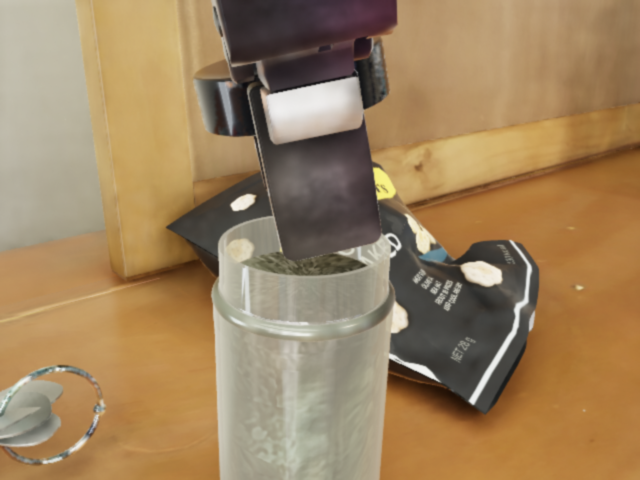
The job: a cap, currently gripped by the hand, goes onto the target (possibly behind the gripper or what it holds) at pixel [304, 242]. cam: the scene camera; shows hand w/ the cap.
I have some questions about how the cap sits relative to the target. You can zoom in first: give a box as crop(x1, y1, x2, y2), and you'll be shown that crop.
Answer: crop(210, 30, 540, 360)
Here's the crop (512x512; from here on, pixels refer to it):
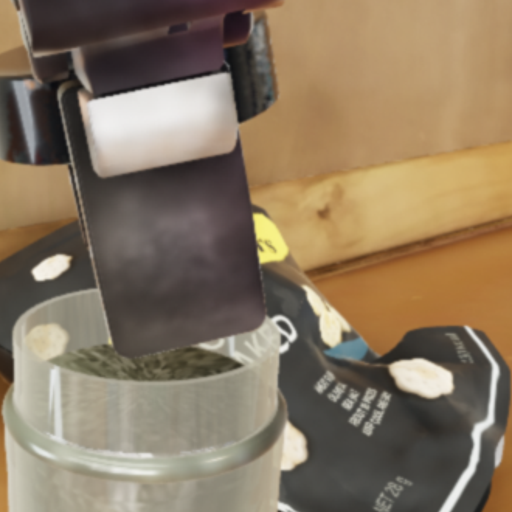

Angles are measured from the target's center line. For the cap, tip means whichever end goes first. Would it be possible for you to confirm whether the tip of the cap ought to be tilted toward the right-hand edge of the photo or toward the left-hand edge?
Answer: It ought to be tilted toward the left-hand edge.

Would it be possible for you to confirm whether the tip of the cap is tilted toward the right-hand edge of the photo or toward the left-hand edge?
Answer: It is tilted toward the right-hand edge.

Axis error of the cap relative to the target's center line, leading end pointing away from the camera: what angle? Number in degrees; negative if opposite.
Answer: +3

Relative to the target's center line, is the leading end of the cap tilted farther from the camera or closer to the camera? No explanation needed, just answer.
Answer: Farther

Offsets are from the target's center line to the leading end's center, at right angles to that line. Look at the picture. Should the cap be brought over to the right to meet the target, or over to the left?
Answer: right

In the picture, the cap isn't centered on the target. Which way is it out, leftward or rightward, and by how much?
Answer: Leftward, 2.4 mm

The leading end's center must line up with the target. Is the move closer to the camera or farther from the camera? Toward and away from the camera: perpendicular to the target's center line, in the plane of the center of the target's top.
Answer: Closer

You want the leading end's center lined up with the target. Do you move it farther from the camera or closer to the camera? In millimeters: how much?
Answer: 14.1 mm closer

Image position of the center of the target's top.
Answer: (147, 329)

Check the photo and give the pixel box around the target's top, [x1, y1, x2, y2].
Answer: [13, 285, 279, 384]

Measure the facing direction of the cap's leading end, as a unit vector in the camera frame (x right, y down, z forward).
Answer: [0.19, 0.90, 0.40]

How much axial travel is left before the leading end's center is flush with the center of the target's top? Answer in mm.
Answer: 28.9 mm

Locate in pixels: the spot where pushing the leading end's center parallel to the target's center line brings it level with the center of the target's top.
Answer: (132, 297)

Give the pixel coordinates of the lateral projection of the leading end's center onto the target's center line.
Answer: (151, 137)
